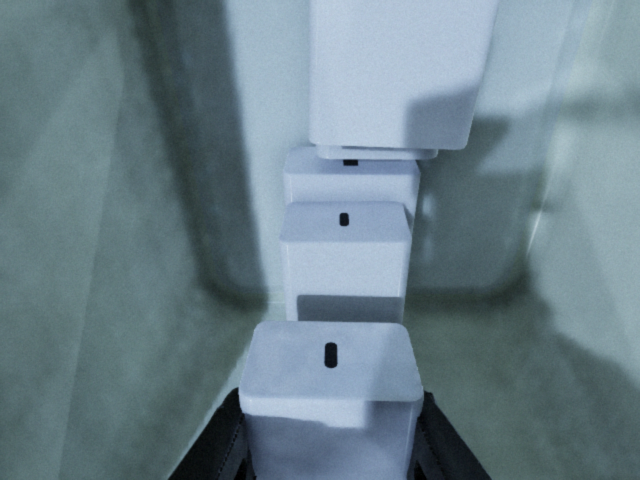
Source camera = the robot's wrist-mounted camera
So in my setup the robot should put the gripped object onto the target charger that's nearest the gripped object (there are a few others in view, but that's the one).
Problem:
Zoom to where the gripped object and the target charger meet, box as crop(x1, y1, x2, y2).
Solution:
crop(180, 110, 550, 480)
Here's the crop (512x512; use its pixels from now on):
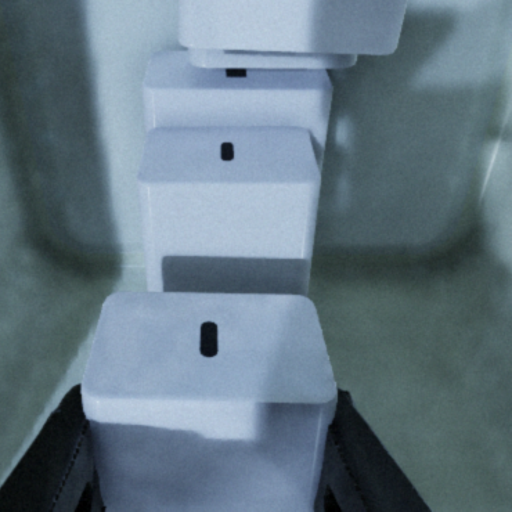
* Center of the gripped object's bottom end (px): (207, 373)
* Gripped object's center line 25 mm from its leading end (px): (206, 487)
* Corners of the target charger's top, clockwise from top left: (137, 183), (319, 183), (302, 324), (151, 322)
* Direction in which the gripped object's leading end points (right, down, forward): [0.03, -0.44, 0.90]
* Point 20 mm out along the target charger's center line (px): (228, 326)
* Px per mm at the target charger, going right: 4.3
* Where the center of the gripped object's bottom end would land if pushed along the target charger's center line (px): (209, 289)

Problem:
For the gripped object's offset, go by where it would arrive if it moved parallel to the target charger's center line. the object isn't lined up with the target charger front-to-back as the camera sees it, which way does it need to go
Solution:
forward, toward the camera

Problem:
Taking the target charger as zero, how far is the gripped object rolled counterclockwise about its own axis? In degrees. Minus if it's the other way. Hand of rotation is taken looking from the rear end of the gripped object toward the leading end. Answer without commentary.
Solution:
-2

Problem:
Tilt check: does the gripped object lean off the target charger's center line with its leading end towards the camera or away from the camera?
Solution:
Away

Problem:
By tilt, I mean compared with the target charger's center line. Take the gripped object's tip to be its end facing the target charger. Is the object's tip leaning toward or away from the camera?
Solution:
It's leaning away from the camera.
